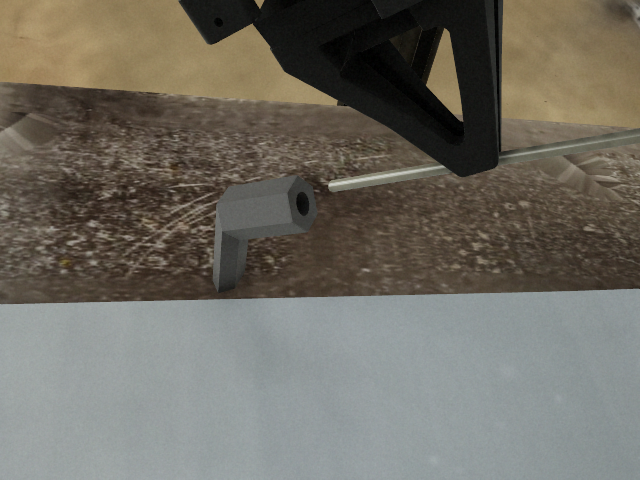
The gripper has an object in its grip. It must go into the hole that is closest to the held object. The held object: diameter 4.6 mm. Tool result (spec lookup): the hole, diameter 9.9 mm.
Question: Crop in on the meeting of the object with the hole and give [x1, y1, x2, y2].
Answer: [270, 120, 410, 260]
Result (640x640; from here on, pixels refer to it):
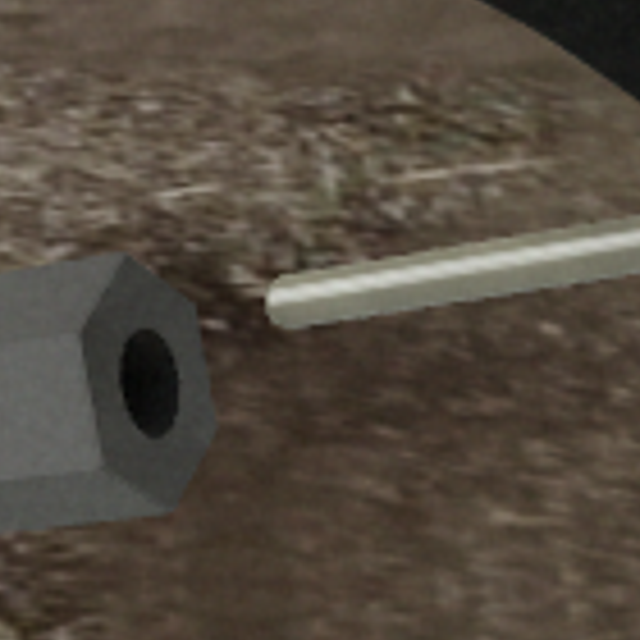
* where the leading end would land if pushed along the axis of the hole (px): (157, 322)
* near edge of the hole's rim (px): (121, 387)
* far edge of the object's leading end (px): (287, 302)
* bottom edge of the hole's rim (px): (159, 438)
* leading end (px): (274, 304)
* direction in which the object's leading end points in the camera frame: [-0.86, 0.10, 0.50]

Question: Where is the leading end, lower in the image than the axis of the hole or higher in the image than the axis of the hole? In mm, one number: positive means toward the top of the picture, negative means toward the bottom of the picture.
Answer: 5.2

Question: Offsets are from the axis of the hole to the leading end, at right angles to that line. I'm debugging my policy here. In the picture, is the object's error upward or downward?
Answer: Upward
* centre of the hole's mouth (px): (150, 382)
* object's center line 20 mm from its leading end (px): (483, 269)

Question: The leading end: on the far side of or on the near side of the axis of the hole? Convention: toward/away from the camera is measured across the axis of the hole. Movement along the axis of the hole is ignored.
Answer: far side

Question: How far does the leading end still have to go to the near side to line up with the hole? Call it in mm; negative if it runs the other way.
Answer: 2.6
